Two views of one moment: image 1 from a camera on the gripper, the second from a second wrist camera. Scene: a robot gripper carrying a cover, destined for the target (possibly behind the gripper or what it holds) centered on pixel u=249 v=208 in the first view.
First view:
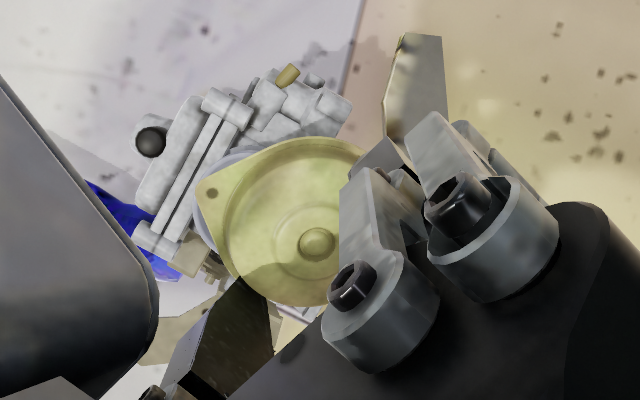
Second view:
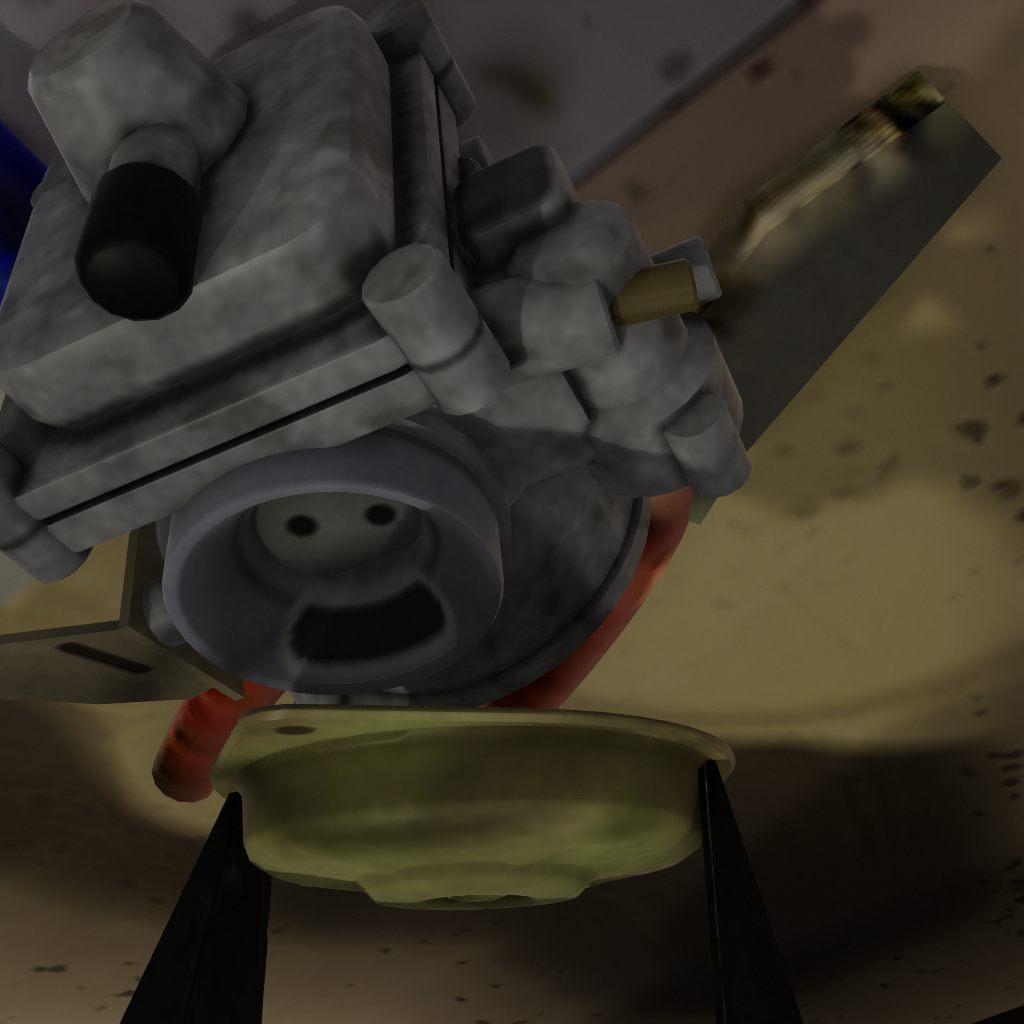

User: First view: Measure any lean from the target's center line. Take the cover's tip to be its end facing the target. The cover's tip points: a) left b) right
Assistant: a
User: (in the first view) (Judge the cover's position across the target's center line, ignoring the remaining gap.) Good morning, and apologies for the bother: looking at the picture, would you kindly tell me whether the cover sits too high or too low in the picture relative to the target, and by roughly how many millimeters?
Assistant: Too low, by 2.7 mm
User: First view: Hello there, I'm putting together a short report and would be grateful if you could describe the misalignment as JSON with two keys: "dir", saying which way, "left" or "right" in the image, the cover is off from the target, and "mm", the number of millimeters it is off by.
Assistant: {"dir": "right", "mm": 17.9}
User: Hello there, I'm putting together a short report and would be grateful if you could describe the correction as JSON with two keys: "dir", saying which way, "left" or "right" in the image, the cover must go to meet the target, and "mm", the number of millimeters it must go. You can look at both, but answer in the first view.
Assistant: {"dir": "left", "mm": 17.9}
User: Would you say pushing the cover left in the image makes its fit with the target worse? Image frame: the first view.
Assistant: No
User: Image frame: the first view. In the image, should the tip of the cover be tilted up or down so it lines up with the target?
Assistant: down
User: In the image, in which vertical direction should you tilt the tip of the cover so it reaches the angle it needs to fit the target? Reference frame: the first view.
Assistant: Down
